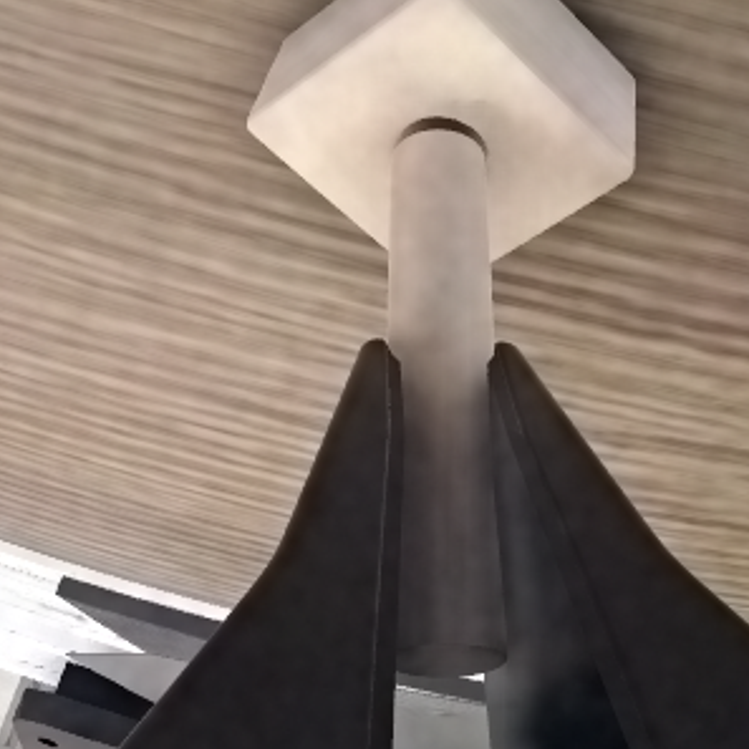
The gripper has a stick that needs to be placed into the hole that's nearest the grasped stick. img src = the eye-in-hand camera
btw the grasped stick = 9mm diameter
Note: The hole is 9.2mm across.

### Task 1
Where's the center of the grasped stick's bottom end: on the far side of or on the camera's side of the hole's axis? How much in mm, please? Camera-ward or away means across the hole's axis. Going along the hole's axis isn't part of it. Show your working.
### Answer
Leading end at (437, 158), hole at (441, 157)
Gap along the axis ≈ 5.6 mm
Pushed straight in, it lands at (446, 123)
Its miss has a component of 33.7 px towards the camera
Scale that way ≈ 7.71 px/mm
Offset = 33.7 / 7.71 = 4.4 mm
Answer: Camera's side, 4.4 mm
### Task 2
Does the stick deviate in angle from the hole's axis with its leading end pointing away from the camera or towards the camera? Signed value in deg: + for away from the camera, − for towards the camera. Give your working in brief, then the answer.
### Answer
If it were straight, the stick would be seen about 40° from end-on
It's seen about 49° from end-on
Its back end leans 49 - 40 = 9° away from the camera, so its leading end points towards the camera
Answer: -9
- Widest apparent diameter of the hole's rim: 93 px
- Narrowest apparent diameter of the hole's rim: 71 px
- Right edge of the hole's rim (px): (487, 168)
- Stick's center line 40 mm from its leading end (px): (443, 555)
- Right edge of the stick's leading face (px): (484, 162)
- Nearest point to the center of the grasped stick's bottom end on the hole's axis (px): (433, 192)
